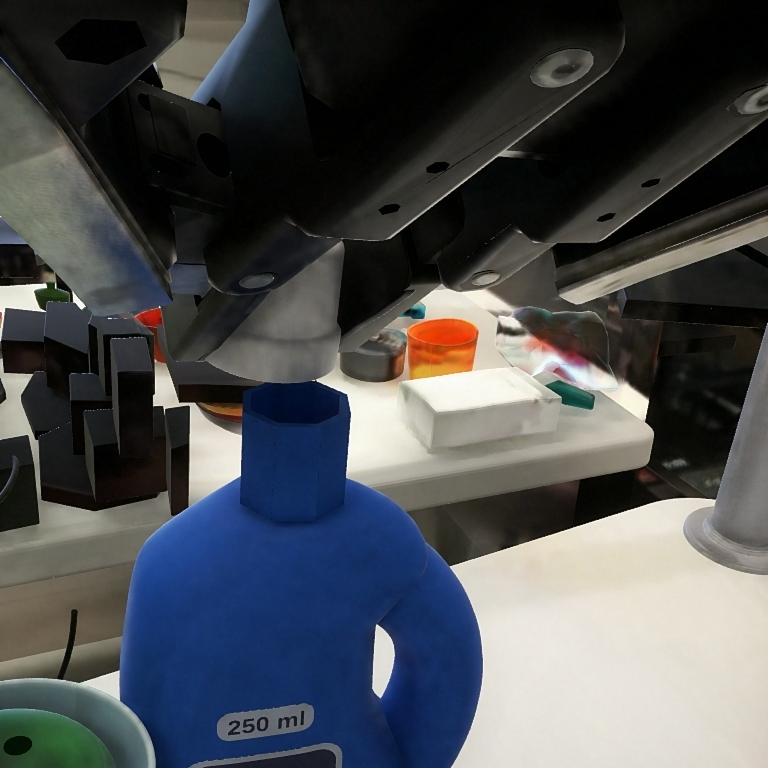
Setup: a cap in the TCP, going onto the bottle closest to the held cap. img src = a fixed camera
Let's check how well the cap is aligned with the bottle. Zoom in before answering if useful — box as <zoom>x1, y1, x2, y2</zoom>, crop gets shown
<zoom>140, 210, 430, 500</zoom>
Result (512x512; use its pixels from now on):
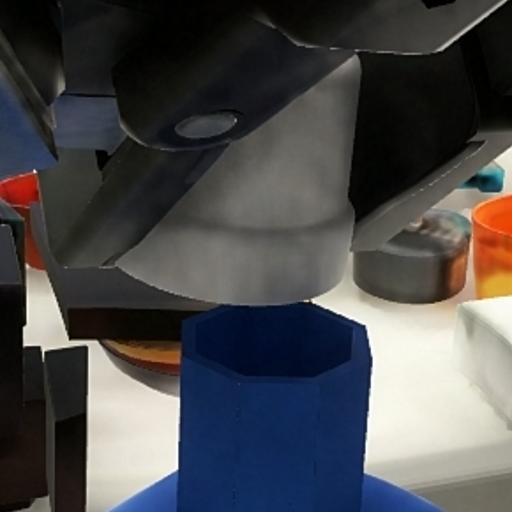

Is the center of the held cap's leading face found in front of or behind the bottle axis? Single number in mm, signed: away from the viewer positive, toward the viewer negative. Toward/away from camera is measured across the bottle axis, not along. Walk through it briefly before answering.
Bottom at (224, 253), bottle at (276, 340)
Gap along the axis ≈ 5.5 mm
Pushed straight on, it lands at (222, 302)
Its miss has a component of 35.6 px away from the viewer
Scale that way ≈ 4.19 px/mm
Offset = 35.6 / 4.19 = 8.5 mm
Final answer: 8.5

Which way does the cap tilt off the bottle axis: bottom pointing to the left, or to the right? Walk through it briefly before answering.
Bottom at (224, 253)
10 mm back along its center line: (237, 163)
If it were straight, that would be at (227, 162)
The difference has a component of 9.6 px to the right
At about 10.0 px/mm, that's 9.6 / 10.0 = 1.0 mm
Its upper end leans asin(1.0 / 10) = 6° that way, so its bottom points to the left
Final answer: left

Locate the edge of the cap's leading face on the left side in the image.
(99, 236)

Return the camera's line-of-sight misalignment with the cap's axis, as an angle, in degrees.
67°

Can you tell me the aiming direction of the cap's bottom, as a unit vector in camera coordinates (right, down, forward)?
[-0.18, 0.90, 0.40]

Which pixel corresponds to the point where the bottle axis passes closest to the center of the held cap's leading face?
(279, 289)

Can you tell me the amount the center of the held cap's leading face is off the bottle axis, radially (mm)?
10.2 mm

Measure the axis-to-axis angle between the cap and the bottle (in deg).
5°
